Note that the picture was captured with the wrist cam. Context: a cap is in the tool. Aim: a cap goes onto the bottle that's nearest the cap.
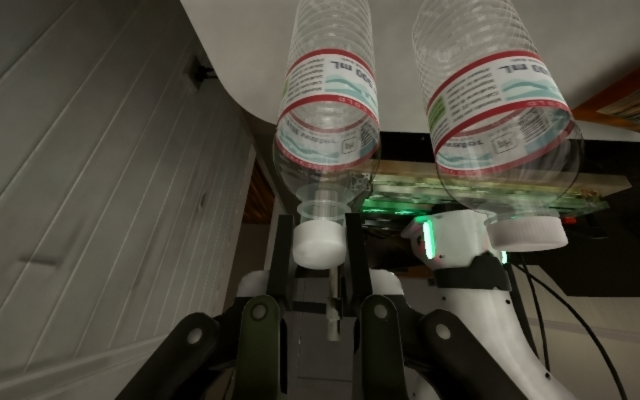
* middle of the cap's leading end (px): (319, 236)
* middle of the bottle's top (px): (323, 212)
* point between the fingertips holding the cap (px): (319, 226)
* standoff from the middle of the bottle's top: 12.9 mm
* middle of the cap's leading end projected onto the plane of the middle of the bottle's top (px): (321, 212)
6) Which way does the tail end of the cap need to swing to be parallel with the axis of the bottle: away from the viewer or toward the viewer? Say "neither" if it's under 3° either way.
away
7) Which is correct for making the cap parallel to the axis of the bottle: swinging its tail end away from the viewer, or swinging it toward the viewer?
away
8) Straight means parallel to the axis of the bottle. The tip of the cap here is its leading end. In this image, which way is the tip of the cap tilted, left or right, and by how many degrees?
Left, 3 degrees
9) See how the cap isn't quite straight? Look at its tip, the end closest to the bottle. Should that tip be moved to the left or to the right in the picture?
Right
